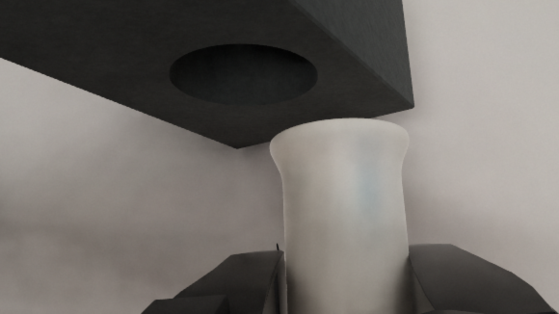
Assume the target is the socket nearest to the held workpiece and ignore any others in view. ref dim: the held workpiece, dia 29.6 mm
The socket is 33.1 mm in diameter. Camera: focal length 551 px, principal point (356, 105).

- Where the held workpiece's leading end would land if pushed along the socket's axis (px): (334, 69)
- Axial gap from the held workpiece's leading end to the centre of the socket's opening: 17 mm
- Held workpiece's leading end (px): (339, 139)
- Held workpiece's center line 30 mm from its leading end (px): (349, 286)
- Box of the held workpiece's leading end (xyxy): [269, 116, 408, 158]
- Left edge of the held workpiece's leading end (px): (269, 143)
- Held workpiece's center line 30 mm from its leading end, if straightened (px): (348, 286)
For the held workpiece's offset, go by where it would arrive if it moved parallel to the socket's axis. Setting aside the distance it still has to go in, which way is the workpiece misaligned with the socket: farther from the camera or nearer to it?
Nearer
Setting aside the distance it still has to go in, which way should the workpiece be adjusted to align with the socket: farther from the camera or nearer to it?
Farther
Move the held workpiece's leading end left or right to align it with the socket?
Left
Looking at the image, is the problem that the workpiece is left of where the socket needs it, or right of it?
It's right of it.
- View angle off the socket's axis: 65.2°
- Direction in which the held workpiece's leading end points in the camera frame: [-0.08, -0.93, 0.35]
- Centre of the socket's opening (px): (245, 78)
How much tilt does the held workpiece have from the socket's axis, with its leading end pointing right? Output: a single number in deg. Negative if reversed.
-0.5
